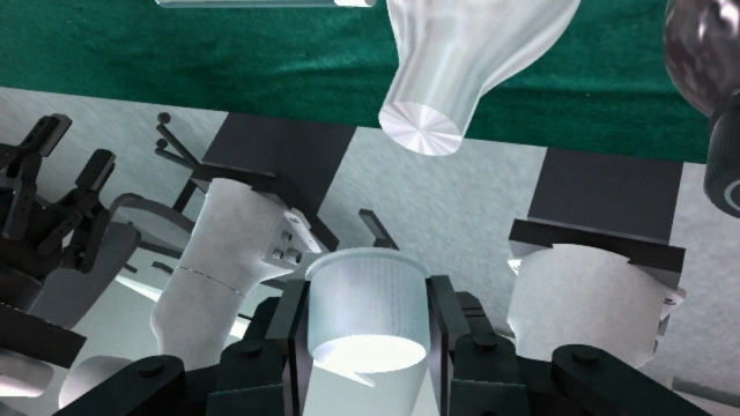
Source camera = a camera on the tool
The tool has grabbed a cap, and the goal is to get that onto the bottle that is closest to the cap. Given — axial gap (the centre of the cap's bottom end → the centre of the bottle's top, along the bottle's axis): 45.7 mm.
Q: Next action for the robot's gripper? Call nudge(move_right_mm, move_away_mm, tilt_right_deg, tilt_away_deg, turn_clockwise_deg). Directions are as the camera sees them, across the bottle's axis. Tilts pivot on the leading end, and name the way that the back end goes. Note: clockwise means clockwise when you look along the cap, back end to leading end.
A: nudge(-2.3, -6.9, -20, 14, 0)

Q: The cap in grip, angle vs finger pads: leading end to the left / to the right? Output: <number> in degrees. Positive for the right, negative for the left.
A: 0
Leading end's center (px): [368, 277]
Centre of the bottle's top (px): [419, 130]
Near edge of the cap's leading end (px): [375, 246]
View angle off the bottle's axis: 59°
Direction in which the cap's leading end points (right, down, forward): [-0.01, -0.83, 0.56]
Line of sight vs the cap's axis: 64°
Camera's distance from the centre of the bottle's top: 16.5 cm
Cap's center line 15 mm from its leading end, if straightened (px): [347, 328]
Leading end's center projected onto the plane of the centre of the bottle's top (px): [421, 144]
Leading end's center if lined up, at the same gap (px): [362, 268]
